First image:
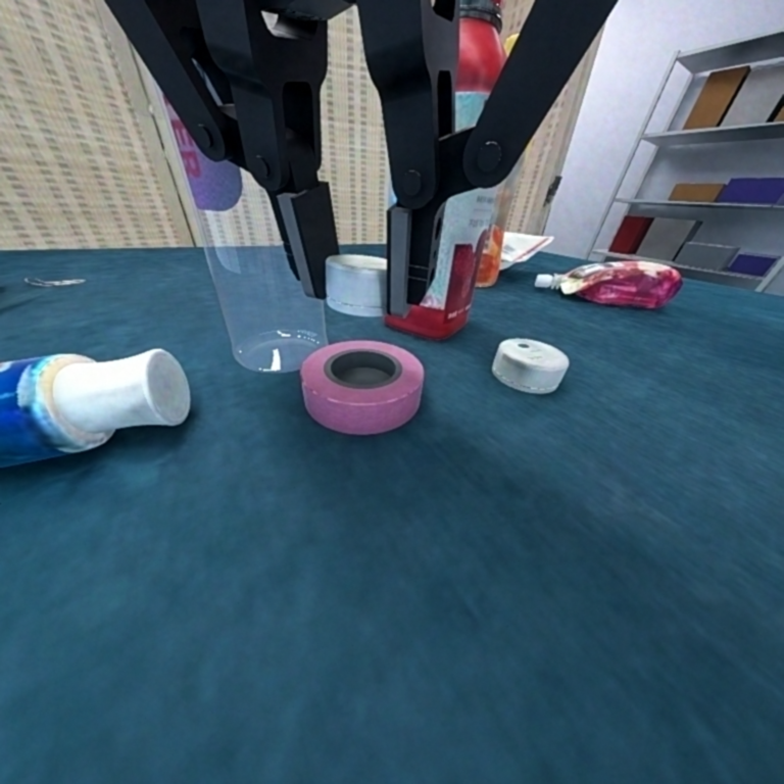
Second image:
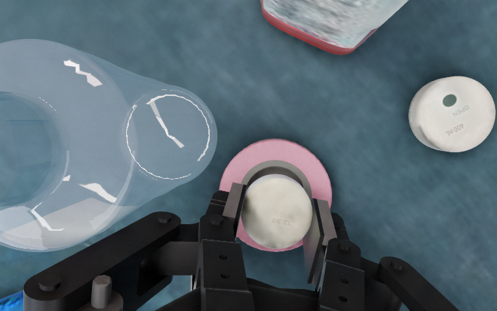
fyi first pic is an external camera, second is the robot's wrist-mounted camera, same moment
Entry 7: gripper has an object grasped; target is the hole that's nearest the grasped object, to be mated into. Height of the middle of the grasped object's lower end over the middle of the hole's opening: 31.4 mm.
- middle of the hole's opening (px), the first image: (363, 366)
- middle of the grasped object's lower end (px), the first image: (363, 304)
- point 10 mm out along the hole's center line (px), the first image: (363, 348)
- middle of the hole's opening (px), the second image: (275, 196)
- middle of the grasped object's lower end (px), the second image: (275, 206)
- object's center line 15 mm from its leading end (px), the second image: (276, 212)
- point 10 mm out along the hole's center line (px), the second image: (275, 199)
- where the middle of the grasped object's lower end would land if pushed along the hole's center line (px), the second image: (274, 195)
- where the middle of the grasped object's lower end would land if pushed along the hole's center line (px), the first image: (363, 365)

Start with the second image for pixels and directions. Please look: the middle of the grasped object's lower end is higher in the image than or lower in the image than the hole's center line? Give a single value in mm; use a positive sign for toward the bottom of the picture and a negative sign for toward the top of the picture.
0
